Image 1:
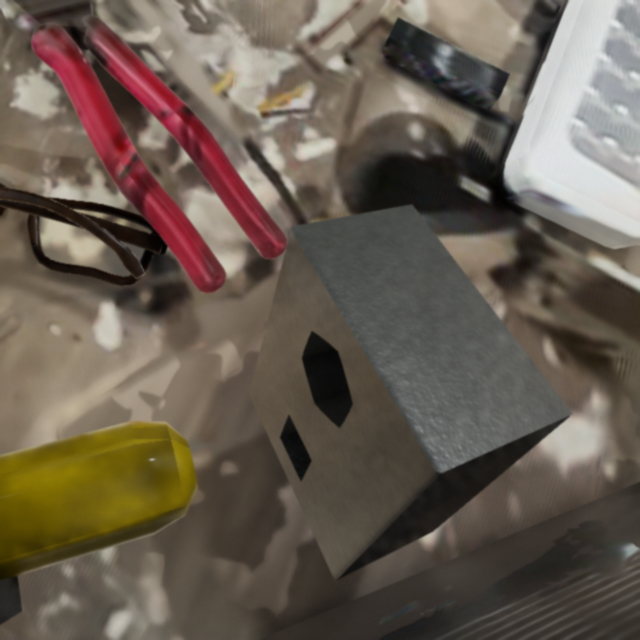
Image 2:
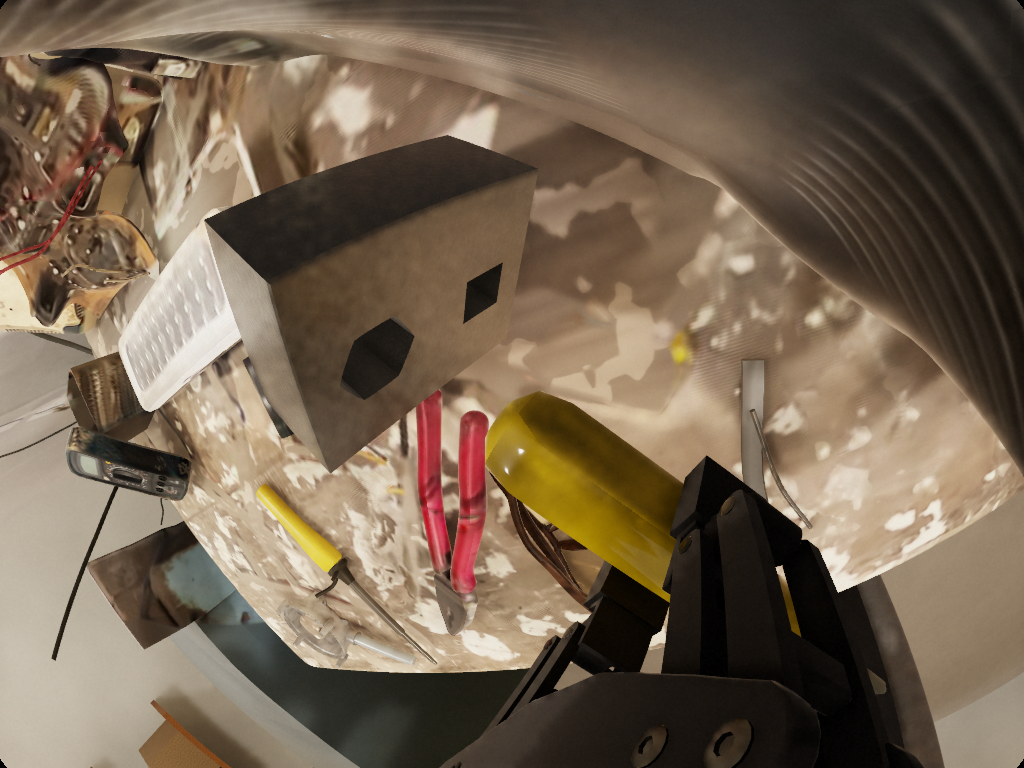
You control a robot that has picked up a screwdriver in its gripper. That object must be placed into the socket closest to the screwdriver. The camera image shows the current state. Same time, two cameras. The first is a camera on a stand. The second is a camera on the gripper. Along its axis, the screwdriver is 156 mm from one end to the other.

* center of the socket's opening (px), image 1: (325, 379)
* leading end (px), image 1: (192, 464)
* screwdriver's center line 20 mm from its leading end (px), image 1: (106, 487)
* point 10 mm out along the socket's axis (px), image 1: (293, 389)
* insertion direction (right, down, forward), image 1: [0.87, -0.23, 0.43]
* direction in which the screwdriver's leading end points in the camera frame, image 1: [0.93, -0.19, 0.31]
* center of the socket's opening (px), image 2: (378, 359)
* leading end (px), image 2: (500, 419)
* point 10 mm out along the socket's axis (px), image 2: (401, 378)
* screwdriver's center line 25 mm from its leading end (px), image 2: (588, 483)
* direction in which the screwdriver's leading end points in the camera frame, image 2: [-0.80, -0.57, 0.18]
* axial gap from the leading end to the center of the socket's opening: 41.5 mm
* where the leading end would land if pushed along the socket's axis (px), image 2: (383, 330)
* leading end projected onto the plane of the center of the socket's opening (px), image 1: (338, 412)
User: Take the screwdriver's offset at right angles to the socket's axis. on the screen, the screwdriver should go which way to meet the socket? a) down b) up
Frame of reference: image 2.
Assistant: a
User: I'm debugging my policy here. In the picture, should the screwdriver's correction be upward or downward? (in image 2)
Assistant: Downward
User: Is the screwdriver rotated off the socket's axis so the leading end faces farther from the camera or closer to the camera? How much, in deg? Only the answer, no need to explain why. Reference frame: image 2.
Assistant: 8 degrees closer
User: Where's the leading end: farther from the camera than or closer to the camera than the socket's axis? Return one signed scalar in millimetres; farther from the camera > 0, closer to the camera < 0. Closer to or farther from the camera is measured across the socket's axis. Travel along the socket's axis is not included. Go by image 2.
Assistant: -6.7
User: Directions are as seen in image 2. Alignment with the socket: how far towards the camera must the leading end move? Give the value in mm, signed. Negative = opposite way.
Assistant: -6.7
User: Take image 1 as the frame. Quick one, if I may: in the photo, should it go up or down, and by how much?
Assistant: Up, 9.7 mm
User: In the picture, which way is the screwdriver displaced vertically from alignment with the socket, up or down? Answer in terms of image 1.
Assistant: Down
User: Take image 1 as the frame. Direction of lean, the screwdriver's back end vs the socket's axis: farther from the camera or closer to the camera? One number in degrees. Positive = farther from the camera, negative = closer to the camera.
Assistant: 7
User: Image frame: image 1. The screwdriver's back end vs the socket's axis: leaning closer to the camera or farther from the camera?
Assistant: farther
